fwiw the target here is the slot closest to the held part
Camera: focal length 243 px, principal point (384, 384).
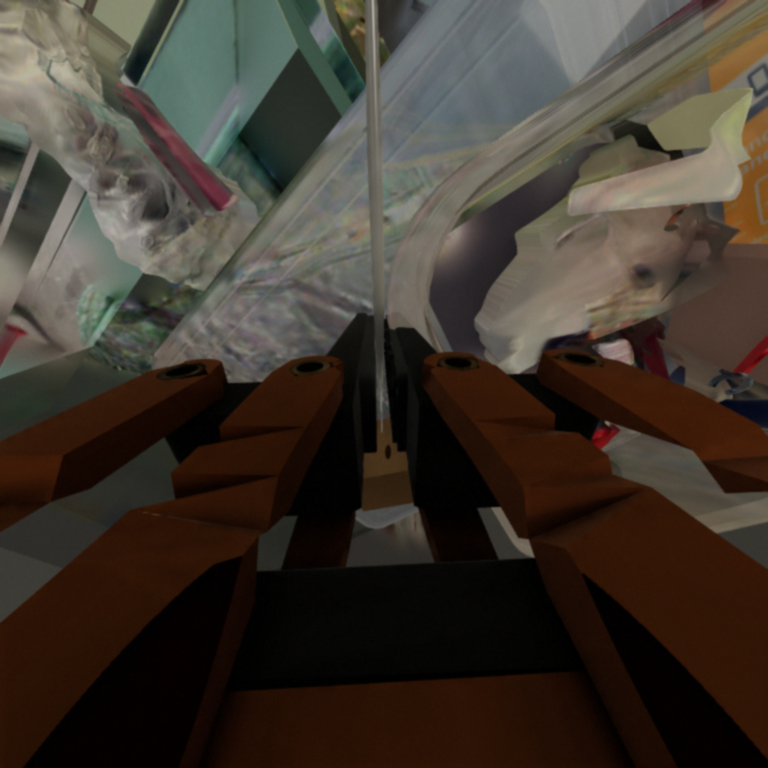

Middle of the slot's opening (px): (388, 451)
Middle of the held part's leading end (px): (381, 433)
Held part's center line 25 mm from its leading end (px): (381, 397)
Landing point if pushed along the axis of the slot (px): (387, 448)
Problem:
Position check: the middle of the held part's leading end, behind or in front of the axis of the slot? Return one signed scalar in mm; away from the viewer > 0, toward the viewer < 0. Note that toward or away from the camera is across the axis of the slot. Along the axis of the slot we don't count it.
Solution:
2.3
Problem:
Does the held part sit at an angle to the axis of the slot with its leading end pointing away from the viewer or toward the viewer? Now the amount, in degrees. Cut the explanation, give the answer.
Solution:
Toward, 4°
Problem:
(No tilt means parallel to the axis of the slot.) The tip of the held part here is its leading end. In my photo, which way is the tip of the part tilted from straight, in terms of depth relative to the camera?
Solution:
Toward the camera
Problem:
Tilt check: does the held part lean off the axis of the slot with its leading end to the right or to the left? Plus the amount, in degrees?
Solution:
Left, 14°
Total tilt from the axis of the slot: 14°
